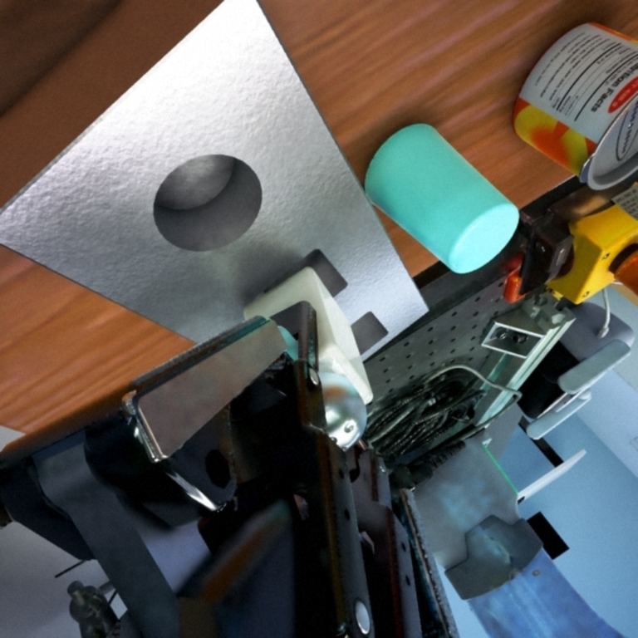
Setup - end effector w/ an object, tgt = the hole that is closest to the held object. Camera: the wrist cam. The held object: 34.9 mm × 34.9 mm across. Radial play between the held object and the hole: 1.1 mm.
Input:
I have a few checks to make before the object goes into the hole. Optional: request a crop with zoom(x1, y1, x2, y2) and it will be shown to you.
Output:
zoom(160, 120, 520, 480)
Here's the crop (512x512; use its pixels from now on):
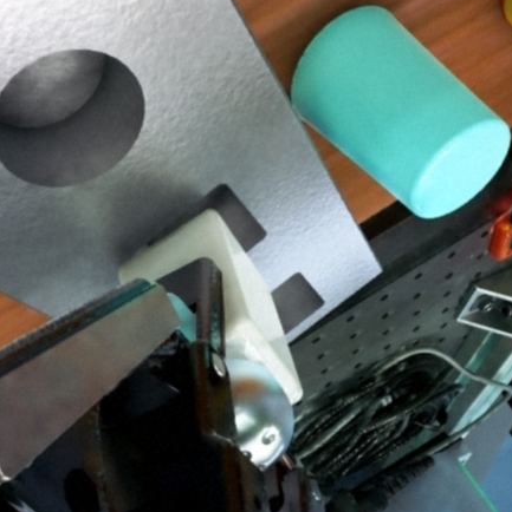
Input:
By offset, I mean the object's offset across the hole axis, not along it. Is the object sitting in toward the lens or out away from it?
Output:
in
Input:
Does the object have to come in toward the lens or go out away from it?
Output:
out
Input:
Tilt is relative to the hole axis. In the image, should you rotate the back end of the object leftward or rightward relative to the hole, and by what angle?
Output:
Rightward, 8°
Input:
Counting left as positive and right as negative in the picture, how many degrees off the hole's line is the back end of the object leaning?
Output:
8°
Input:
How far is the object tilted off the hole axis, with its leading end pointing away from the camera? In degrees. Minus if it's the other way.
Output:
+28
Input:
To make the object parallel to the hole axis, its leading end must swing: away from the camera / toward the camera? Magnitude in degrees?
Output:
Toward, 28 degrees
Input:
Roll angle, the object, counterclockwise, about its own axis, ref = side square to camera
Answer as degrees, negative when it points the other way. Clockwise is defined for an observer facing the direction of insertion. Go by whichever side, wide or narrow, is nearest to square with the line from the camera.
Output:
+19
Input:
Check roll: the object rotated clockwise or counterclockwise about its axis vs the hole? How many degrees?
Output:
Clockwise, 4 degrees
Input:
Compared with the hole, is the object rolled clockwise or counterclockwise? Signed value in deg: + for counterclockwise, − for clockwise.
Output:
-4
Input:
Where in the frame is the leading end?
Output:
[195, 278]
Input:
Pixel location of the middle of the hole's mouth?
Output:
[202, 246]
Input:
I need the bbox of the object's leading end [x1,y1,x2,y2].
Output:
[115, 204, 270, 345]
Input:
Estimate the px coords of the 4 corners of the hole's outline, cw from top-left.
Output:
[127, 258], [223, 180], [269, 234], [185, 301]
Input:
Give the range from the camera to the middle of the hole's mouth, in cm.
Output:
20.8 cm
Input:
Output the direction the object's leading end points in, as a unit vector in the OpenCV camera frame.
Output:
[-0.17, -0.46, 0.87]
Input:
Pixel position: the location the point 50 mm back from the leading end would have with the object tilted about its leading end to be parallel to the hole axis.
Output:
[278, 407]
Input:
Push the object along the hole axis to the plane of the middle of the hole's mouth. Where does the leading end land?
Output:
[179, 254]
